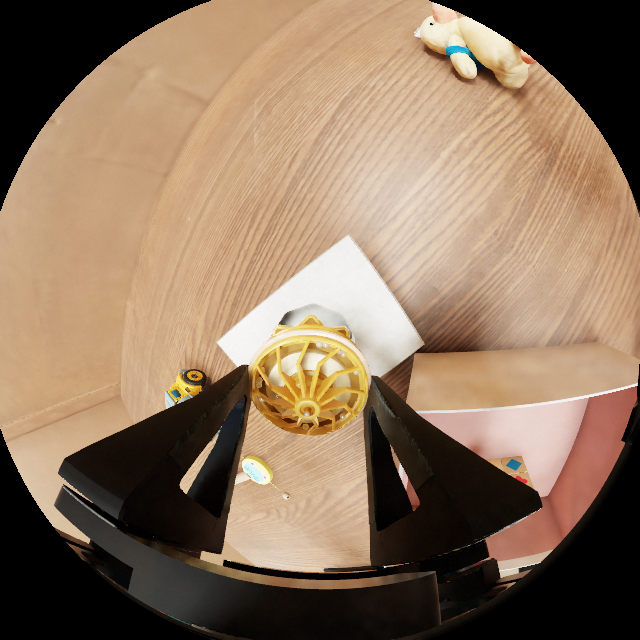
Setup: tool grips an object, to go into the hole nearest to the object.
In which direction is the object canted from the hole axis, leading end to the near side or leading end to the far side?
Near side

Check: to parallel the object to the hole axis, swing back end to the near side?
Yes

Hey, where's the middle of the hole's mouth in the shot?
(312, 345)

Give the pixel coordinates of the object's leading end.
(310, 364)

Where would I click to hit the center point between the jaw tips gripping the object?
(309, 383)

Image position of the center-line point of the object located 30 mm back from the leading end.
(306, 400)

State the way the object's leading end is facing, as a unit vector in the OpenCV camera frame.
[0.01, -0.28, 0.96]

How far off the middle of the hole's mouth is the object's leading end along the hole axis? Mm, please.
28.6 mm

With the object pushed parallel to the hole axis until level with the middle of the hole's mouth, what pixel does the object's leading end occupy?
(311, 345)
